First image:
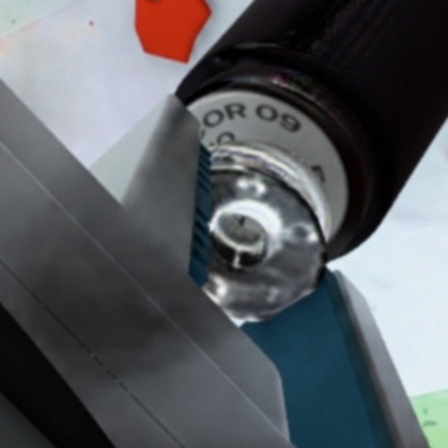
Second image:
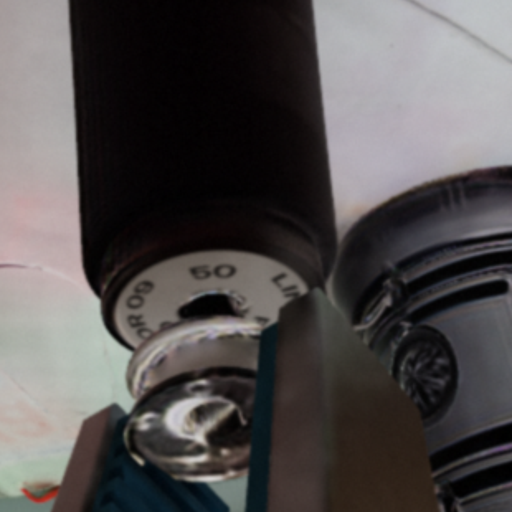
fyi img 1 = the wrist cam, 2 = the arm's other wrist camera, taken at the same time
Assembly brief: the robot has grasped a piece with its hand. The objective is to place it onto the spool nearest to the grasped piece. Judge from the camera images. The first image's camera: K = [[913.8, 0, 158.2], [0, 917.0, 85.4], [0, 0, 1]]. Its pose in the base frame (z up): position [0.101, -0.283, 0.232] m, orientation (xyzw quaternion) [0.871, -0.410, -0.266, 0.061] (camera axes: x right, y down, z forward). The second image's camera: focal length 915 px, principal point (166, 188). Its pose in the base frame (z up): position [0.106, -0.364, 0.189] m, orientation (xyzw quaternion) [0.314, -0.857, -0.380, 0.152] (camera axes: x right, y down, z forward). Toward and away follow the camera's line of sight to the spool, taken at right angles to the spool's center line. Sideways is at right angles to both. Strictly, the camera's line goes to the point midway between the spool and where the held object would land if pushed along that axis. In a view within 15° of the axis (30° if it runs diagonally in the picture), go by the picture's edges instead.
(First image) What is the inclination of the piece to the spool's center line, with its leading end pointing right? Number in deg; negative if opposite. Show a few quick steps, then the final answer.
Leading end at (252, 208)
10 mm back along its center line: (237, 248)
If it were straight, that would be at (226, 244)
The difference has a component of 11.3 px right
At about 8.15 px/mm, that's 11.3 / 8.15 = 1.4 mm
Its back end leans asin(1.4 / 10) = 8° that way, so its leading end points left
Answer: -8
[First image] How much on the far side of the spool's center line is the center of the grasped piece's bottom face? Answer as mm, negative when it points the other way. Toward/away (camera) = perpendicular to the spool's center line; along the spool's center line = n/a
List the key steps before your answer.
The first image: leading end at (252, 208), spool at (255, 182)
The second image: leading end at (206, 368), spool at (213, 309)
Let g be the gap along the axis, d the offset away from the first image's camera, and s the offset to the right in the first image
s ≈ 1.9 mm
In the first image it looks 3.1 mm out along the axis: 0.52 g + 0.85 d - 0.01 s = 3.1
In the second image it looks 7.5 mm out along the axis: 0.83 g + 0.36 d - 0.43 s = 7.5
Solving: g = 11.5 mm, d = -3.3 mm
Answer: -3.3
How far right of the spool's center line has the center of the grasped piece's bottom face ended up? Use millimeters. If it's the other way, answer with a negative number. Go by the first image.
1.9
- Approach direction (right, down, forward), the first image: [0.41, -0.32, 0.85]
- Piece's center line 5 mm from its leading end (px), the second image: (211, 400)
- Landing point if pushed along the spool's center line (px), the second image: (202, 295)
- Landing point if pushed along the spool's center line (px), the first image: (278, 173)
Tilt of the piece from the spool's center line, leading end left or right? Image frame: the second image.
Left
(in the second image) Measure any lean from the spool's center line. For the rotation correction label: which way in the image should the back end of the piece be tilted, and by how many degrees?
Left, 3°
